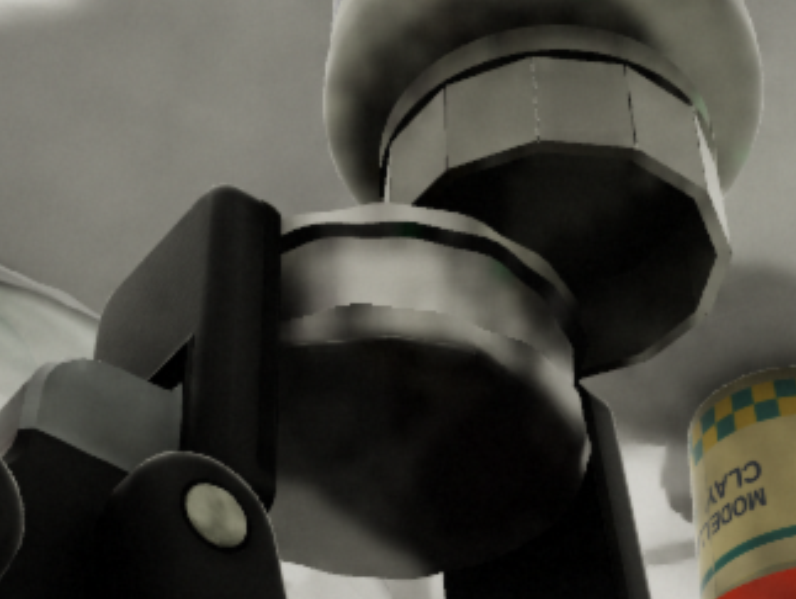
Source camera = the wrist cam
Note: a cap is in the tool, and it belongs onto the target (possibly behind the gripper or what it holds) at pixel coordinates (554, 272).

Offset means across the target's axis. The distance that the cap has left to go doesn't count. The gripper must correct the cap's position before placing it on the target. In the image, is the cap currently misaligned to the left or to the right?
To the left

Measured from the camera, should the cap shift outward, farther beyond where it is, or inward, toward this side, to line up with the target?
Inward

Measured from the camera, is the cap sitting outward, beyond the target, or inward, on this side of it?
Outward

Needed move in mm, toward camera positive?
7 mm
